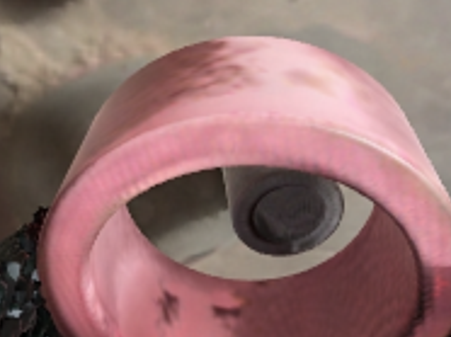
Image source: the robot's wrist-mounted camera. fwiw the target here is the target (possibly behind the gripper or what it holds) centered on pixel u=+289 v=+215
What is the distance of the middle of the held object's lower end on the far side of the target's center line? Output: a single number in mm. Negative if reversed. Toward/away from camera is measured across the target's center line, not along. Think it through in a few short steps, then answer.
Leading end at [247, 189], target at [289, 215]
Gap along the axis ≈ 7.2 mm
Pushed straight on, it lands at [243, 170]
Its miss has a component of 56.2 px nearer to the camera
Scale that way ≈ 3.36 px/mm
Offset = 56.2 / 3.36 = 16.7 mm
Final answer: -16.7

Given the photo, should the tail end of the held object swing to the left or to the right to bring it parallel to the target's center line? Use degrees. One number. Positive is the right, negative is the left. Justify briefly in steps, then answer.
Leading end at [247, 189]
20 mm back along its center line: [248, 260]
If it were straight, that would be at [264, 258]
The difference has a component of 15.5 px to the left
At about 5.6 px/mm, that's 15.5 / 5.6 = 2.8 mm
Its tail end leans asin(2.8 / 20) = 8° that way, so its leading end points to the right
Final answer: 8

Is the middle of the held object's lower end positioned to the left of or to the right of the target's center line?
Left
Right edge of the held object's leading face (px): [417, 157]
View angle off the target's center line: 43°
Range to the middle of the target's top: 12.5 cm
